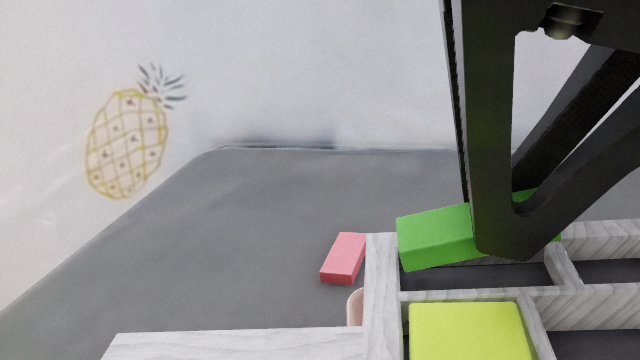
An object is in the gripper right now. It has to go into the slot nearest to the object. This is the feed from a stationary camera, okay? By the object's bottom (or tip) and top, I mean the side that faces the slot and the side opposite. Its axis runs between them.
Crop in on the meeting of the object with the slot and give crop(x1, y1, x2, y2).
crop(300, 20, 640, 360)
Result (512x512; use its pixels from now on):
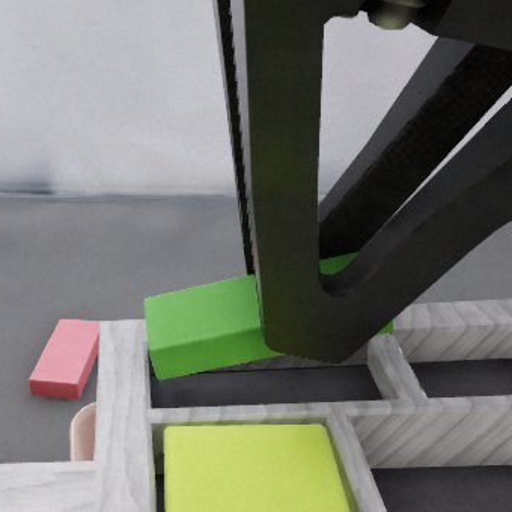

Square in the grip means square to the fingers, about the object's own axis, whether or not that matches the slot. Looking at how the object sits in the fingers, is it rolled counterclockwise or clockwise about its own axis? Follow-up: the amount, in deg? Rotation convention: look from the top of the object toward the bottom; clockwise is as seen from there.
Counterclockwise, 2°

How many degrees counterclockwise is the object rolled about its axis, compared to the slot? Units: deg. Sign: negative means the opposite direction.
+2

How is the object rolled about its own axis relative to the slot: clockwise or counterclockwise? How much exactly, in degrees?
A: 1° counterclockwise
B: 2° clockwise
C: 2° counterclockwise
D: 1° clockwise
C

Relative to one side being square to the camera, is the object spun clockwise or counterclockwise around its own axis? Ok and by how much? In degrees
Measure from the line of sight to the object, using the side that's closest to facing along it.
Counterclockwise, 3°

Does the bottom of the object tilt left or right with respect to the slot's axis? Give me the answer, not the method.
Right

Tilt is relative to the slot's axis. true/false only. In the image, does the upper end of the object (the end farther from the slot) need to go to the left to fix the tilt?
false

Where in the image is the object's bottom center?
(263, 330)

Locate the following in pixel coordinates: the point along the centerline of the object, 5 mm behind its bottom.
(258, 308)

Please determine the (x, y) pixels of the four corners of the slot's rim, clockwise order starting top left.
(145, 342), (370, 332), (403, 398), (147, 407)

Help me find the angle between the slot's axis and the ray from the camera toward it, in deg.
55°

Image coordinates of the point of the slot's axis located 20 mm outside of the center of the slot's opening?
(263, 280)

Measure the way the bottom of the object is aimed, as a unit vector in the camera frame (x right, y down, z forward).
[0.30, 0.86, 0.41]

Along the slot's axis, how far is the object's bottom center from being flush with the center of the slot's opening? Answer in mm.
8.7 mm

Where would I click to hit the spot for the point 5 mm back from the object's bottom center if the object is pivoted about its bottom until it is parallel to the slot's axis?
(263, 308)

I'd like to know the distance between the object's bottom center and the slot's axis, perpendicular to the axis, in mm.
0.3 mm
